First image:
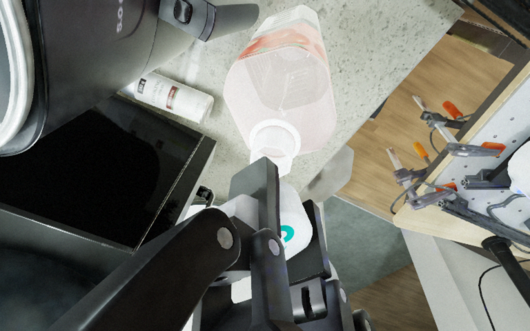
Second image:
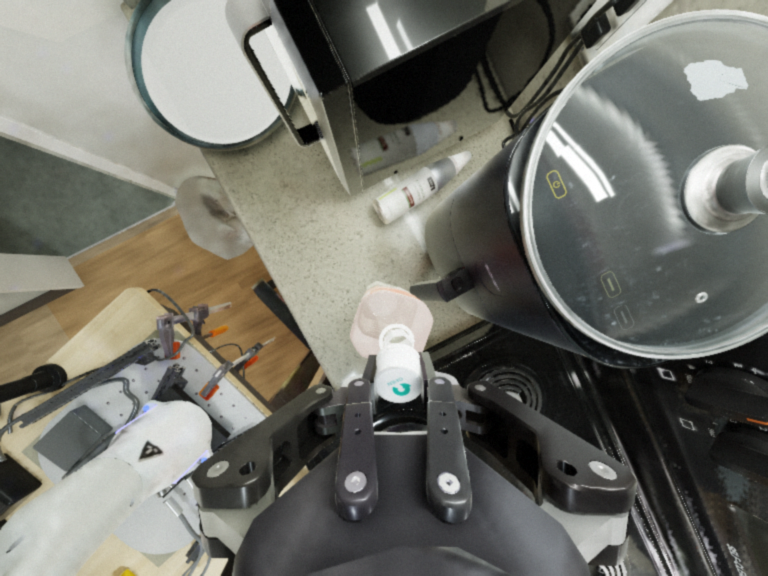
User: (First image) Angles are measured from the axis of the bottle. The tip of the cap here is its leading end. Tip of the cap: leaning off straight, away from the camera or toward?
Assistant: Away

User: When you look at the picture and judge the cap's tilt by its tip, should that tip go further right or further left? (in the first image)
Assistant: The tip should go further right.

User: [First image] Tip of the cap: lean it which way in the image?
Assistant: Right

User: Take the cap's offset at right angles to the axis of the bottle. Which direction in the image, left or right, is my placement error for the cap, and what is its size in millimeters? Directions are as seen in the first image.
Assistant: Right, 2.3 mm

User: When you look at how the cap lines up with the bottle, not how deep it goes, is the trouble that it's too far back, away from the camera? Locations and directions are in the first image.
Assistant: Yes
